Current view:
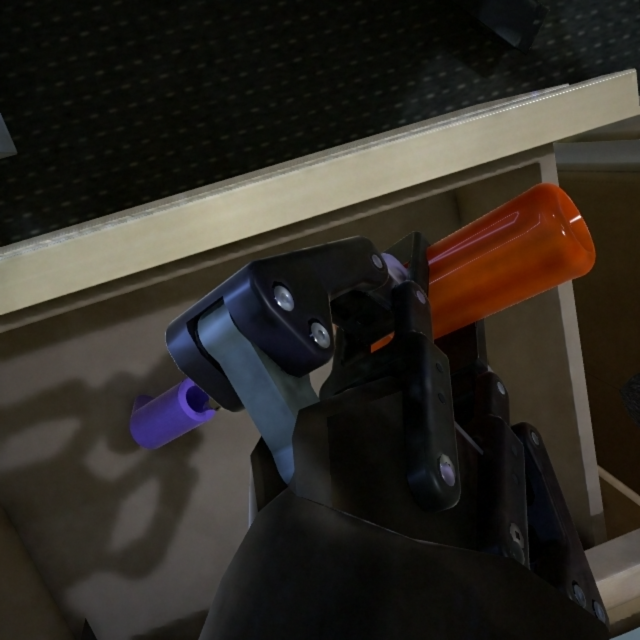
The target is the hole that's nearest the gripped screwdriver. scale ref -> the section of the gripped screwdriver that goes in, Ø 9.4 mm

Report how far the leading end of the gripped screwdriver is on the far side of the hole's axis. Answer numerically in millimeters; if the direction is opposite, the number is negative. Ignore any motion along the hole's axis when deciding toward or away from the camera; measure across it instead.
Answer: -5.9
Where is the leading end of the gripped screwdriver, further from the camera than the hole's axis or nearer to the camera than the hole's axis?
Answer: Nearer
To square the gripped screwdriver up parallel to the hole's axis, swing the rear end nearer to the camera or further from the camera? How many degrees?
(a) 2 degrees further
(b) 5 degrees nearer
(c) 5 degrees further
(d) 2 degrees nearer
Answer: c
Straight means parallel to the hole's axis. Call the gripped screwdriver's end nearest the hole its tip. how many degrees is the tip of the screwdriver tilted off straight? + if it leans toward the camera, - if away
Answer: -5°
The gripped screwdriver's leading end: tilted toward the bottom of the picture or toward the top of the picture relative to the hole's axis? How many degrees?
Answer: 2 degrees up
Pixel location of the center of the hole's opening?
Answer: (197, 399)
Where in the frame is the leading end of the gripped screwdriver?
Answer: (203, 408)
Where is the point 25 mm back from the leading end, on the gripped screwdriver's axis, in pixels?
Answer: (233, 393)
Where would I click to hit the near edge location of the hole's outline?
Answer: (188, 404)
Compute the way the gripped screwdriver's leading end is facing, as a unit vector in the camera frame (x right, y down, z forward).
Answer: [-0.70, 0.38, 0.61]
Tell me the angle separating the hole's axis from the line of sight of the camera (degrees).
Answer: 43
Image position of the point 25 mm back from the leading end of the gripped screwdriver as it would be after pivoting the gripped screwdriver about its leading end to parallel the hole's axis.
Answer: (235, 390)
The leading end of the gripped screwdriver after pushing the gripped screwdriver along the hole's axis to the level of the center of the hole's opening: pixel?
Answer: (195, 413)
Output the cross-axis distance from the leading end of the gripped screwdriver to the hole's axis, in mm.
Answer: 8.2
